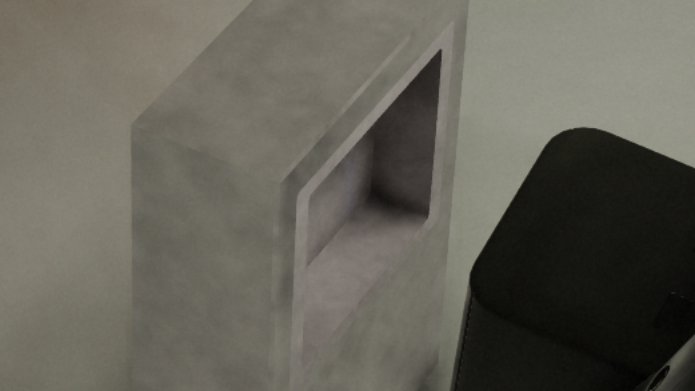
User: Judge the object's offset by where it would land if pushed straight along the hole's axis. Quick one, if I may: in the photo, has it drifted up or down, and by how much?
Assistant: Down, 2.3 mm
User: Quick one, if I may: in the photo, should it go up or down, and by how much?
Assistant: Up, 2.3 mm
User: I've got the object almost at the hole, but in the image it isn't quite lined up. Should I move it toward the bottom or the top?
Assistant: top
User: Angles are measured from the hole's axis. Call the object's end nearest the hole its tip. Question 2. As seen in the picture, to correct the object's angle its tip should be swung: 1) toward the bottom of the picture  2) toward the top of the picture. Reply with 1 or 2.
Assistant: 1
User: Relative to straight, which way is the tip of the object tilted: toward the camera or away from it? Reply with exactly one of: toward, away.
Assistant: toward
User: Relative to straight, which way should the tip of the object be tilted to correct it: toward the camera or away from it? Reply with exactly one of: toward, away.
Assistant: away
